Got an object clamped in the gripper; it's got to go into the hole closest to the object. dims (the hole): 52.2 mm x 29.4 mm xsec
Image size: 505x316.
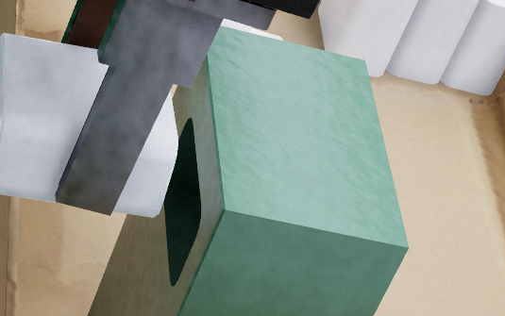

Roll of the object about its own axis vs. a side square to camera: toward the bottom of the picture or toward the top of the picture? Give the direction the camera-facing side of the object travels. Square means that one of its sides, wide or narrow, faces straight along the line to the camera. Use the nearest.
down
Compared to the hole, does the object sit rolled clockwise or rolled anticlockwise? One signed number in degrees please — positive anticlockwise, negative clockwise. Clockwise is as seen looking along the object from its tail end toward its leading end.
+5
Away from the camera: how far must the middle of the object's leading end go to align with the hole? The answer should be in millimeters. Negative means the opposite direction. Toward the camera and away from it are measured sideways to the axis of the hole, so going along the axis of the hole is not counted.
-4.5
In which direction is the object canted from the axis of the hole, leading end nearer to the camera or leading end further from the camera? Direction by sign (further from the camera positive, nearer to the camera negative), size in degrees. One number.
-1
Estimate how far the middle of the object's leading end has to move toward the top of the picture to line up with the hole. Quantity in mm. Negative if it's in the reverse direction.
-16.6
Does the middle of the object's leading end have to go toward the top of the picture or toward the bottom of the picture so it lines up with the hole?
down
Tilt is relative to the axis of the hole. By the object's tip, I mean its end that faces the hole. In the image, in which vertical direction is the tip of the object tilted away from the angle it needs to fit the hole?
Up
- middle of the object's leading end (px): (161, 138)
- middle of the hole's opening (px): (181, 200)
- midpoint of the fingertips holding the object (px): (77, 142)
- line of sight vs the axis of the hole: 76°
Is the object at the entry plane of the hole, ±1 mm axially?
no
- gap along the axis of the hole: 8.8 mm
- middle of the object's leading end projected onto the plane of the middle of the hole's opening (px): (189, 144)
